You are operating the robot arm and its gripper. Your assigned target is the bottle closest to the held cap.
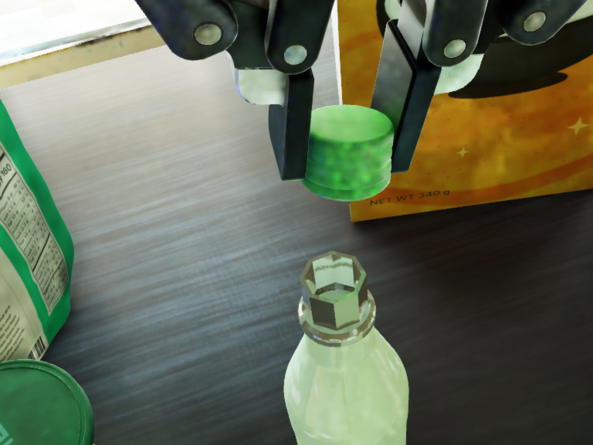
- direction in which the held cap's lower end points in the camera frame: [0.00, 0.83, 0.56]
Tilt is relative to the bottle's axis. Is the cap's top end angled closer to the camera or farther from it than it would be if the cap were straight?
It's angled farther from the camera.
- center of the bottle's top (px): (332,276)
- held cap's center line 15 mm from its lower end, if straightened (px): (340,139)
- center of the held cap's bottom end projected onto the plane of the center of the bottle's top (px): (349,247)
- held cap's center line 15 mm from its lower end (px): (346,132)
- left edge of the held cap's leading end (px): (299,180)
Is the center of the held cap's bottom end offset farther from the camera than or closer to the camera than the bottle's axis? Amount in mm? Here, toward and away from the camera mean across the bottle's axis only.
farther, 11.0 mm
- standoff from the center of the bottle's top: 29.3 mm
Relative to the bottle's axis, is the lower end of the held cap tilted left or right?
left
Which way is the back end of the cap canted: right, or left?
It's canted right.
